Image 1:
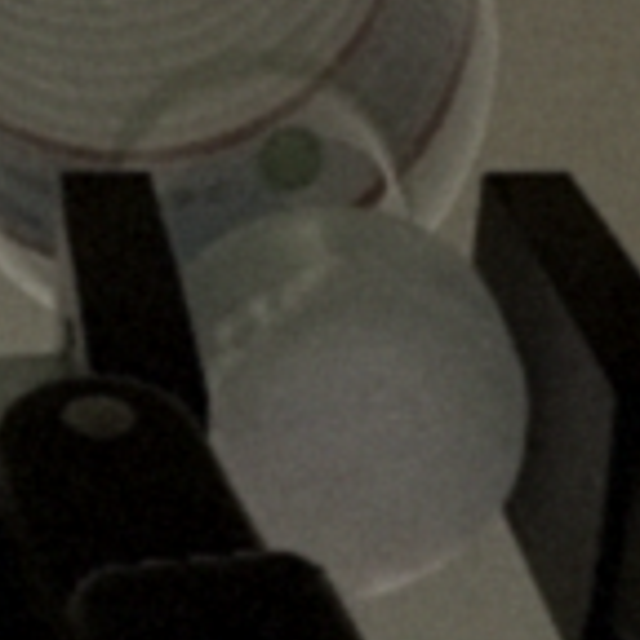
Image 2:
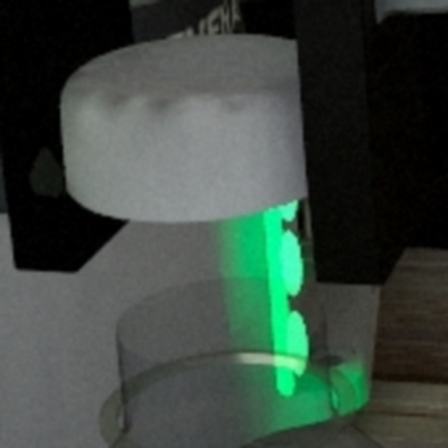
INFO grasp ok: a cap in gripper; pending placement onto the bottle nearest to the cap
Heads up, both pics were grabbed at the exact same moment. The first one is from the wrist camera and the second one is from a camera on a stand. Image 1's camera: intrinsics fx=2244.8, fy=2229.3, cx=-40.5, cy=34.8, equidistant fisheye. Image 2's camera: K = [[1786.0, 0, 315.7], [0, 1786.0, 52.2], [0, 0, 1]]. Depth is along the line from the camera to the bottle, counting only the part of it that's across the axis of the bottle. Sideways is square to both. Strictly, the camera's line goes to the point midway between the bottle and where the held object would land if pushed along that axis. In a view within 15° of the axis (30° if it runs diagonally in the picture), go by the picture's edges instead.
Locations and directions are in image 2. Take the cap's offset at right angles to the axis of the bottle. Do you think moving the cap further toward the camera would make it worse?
Yes
